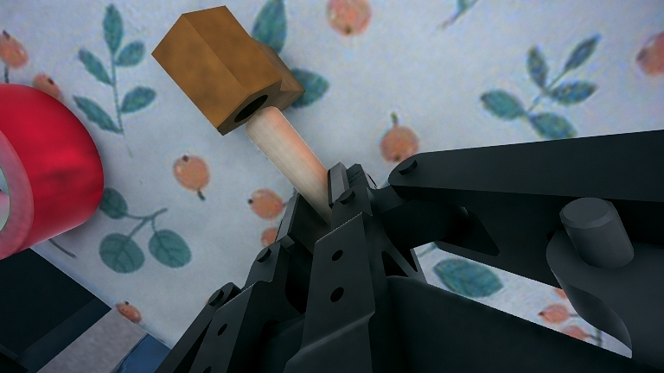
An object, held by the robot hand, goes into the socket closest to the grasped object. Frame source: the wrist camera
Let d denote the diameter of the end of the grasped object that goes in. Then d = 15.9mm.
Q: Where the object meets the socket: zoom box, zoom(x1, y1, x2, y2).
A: zoom(150, 60, 330, 240)
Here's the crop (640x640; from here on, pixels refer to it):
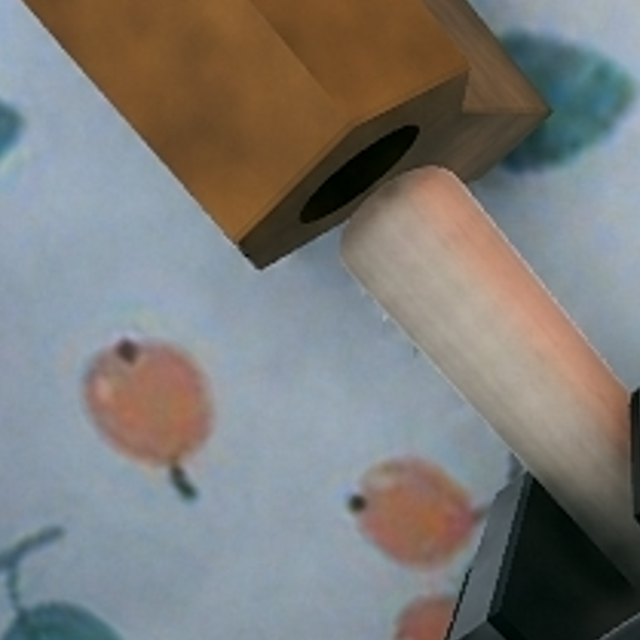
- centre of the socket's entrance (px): [360, 174]
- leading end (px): [375, 192]
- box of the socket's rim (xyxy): [298, 124, 419, 223]
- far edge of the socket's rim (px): [370, 186]
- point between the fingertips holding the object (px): [638, 505]
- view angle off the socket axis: 78.1°
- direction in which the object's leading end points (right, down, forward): [-0.61, -0.73, -0.30]
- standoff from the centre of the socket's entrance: 2.8 mm
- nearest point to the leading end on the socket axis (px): [377, 195]
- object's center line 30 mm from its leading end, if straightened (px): [551, 403]
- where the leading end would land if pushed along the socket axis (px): [358, 171]

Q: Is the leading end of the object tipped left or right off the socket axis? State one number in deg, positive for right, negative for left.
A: -0.8

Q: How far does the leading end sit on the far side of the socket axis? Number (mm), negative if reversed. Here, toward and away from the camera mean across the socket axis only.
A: -1.7

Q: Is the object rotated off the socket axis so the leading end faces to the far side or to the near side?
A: near side
